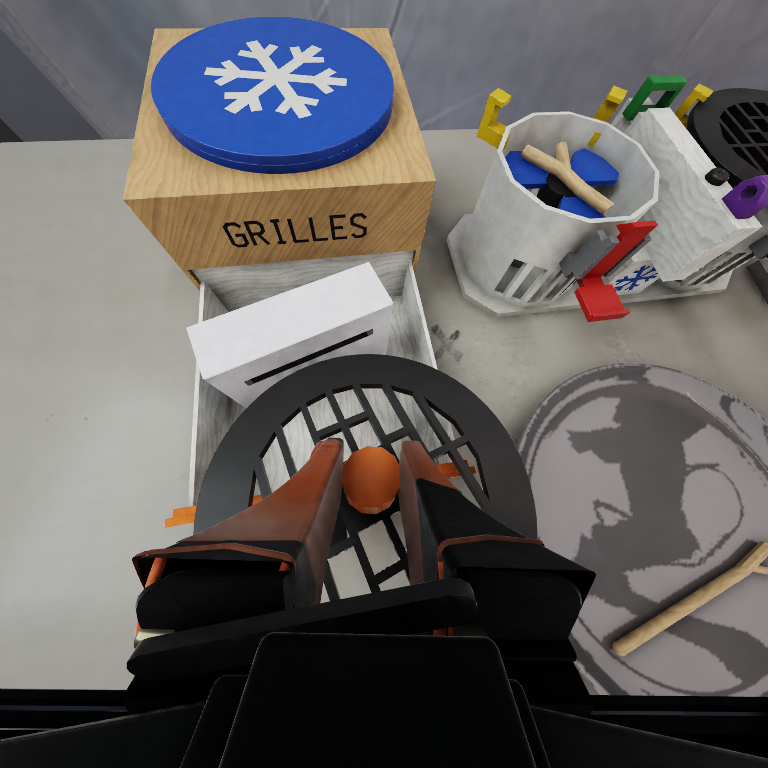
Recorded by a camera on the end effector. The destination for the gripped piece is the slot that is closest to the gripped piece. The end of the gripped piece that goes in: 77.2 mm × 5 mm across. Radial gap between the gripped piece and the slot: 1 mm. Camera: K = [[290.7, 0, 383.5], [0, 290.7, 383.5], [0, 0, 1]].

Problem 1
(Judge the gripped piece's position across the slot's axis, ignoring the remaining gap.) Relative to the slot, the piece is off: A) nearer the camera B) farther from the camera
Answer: A

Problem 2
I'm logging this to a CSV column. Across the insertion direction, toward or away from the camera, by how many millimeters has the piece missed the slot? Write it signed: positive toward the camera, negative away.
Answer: 16

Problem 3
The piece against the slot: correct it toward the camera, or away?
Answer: away

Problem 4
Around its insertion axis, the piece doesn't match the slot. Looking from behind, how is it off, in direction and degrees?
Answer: Clockwise by 5°

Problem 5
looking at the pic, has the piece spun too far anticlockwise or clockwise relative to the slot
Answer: clockwise

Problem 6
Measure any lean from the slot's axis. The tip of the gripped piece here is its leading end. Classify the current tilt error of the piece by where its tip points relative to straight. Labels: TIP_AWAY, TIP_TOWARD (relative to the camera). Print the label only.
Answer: TIP_AWAY
